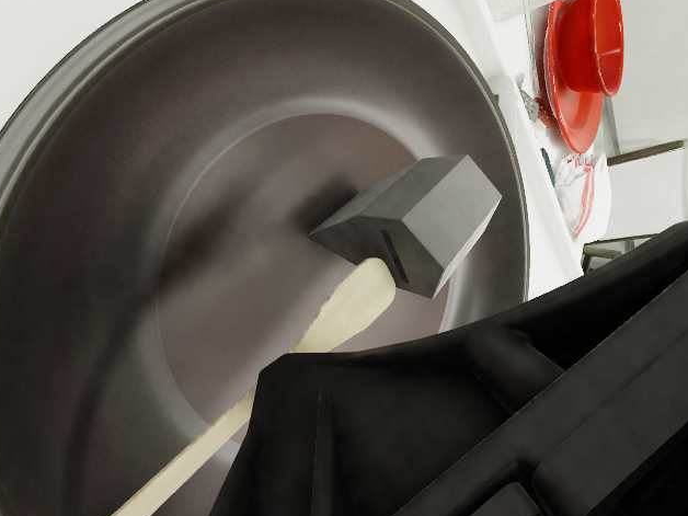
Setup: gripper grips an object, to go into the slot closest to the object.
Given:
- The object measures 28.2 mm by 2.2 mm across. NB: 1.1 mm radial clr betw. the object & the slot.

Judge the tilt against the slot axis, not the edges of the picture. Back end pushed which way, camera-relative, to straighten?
Toward the camera.
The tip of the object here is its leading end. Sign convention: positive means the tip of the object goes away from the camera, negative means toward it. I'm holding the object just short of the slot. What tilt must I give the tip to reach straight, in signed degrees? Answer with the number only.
7
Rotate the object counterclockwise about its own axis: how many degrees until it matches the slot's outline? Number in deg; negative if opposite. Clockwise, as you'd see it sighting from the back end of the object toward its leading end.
-1
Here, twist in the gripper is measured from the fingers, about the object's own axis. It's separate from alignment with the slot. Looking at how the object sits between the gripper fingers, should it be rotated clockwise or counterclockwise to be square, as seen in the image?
Counterclockwise
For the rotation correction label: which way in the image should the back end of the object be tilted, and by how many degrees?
Right, 4°
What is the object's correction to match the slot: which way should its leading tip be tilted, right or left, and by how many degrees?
Left, 4 degrees
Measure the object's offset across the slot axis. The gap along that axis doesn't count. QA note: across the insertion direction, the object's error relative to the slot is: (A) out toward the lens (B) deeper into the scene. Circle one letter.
B
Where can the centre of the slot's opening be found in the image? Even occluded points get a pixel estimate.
(395, 257)
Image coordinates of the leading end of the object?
(389, 272)
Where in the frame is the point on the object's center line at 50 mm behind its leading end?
(303, 353)
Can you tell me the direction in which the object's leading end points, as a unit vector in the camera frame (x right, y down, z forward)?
[0.71, -0.60, 0.37]
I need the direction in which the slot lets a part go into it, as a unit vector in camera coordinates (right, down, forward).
[0.63, -0.61, 0.48]
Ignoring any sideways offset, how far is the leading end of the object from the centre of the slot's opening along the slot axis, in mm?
2.2 mm
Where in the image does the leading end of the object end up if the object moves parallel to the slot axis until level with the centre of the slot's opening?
(392, 269)
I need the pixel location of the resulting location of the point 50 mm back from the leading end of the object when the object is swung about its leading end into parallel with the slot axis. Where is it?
(309, 359)
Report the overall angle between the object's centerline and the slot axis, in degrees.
8°
